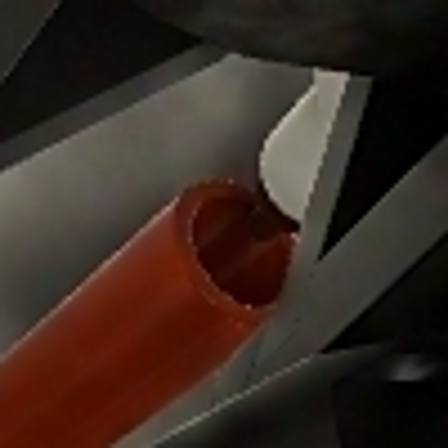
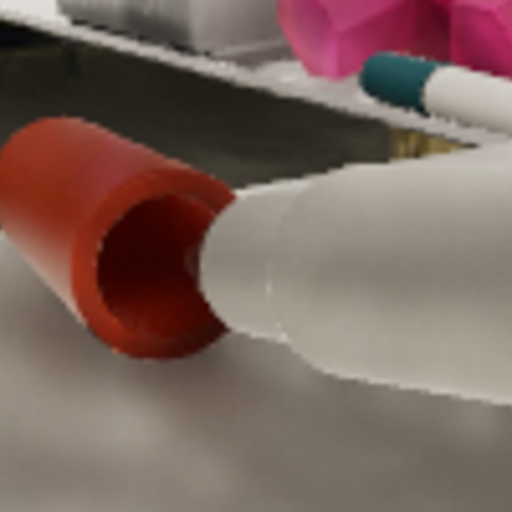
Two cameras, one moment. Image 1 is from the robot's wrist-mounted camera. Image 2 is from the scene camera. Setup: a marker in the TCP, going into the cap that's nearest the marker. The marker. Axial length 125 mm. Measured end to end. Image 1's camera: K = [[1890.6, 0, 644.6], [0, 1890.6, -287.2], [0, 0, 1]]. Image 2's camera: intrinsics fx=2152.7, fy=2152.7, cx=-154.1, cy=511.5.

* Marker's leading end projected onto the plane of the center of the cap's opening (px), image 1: (232, 253)
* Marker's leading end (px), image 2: (189, 258)
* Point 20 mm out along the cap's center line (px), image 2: (249, 326)
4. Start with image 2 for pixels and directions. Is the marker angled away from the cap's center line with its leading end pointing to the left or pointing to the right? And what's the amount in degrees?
Left, 9°
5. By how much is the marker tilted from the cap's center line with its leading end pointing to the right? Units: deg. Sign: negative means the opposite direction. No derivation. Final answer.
-9
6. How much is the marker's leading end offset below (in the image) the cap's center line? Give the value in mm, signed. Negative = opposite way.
-1.3
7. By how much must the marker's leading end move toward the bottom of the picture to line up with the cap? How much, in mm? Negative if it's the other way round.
1.3
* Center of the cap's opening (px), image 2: (168, 267)
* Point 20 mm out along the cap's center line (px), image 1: (377, 141)
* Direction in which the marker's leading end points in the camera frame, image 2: [-0.31, -0.15, 0.94]
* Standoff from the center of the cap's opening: 2.8 mm
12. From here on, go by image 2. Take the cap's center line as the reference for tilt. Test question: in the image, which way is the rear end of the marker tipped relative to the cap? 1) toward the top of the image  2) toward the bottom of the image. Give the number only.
1
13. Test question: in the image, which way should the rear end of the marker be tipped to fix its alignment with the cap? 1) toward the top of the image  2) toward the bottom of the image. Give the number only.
2
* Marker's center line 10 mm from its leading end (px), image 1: (300, 188)
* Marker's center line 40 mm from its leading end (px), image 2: (475, 280)
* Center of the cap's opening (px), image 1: (243, 249)
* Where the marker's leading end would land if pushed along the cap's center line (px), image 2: (178, 251)
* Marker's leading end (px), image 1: (250, 239)
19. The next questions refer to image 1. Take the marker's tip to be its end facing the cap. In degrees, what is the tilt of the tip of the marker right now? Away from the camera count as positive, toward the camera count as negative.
+12°
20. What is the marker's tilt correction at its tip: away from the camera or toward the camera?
The tip needs 12° toward the camera.
